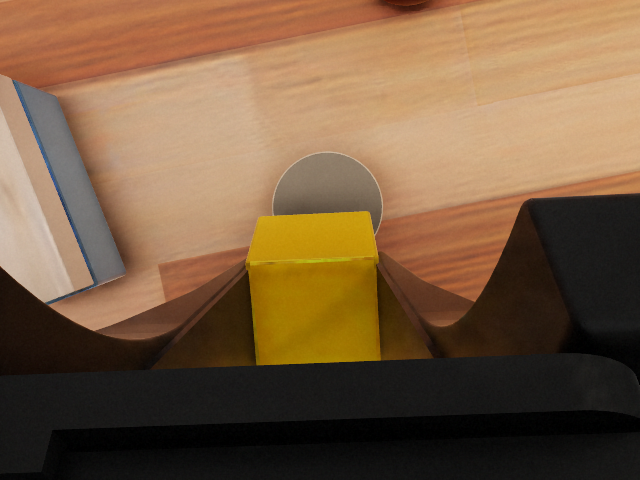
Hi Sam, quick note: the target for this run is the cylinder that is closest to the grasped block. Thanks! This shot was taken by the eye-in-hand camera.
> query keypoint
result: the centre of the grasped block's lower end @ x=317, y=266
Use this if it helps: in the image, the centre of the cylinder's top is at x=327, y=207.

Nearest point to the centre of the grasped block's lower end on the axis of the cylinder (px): x=327, y=207
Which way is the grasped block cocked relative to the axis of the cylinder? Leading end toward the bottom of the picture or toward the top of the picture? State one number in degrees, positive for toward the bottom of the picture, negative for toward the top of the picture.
-18
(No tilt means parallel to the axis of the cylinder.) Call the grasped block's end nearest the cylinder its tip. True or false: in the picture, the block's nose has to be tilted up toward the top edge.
False
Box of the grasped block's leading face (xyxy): [257, 210, 373, 318]
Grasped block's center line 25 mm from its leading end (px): x=315, y=311
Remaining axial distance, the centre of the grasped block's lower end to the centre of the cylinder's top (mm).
Hard to tell from nearly end-on: about 0 to 18 mm. A look from the side would settle it.
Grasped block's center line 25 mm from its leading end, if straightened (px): x=316, y=277
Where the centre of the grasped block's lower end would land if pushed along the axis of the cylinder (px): x=317, y=263
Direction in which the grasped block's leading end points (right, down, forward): [0.01, -0.37, 0.93]
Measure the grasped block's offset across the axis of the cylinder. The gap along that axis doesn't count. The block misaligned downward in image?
Yes
